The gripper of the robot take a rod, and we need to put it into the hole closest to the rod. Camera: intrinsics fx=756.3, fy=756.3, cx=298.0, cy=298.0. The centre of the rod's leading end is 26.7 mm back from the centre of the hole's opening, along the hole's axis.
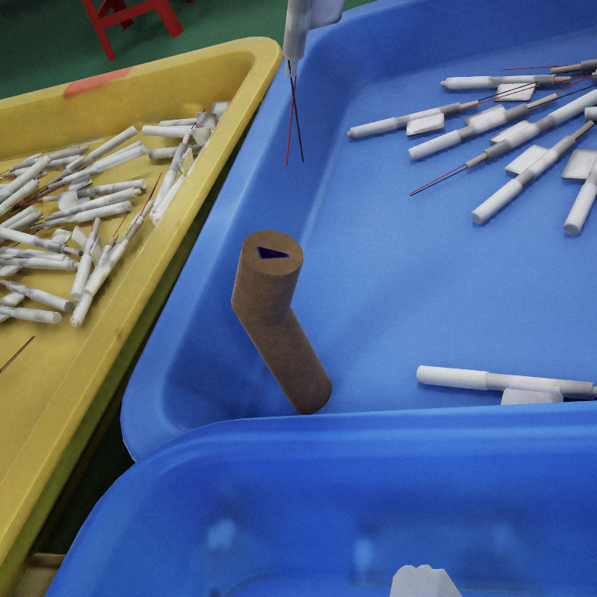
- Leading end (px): (294, 163)
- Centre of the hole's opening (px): (273, 251)
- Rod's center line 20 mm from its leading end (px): (304, 101)
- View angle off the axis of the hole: 45°
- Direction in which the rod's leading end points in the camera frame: [-0.10, 0.50, 0.86]
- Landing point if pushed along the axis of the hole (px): (274, 244)
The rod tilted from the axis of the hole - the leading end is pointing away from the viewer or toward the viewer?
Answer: Away
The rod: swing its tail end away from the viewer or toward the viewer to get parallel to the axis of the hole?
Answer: Away
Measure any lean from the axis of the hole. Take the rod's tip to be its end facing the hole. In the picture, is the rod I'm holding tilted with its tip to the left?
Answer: No
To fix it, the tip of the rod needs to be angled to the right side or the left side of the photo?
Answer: It needs to be angled to the left side.
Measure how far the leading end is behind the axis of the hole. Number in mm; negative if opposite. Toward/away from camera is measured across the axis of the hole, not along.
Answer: 3.0
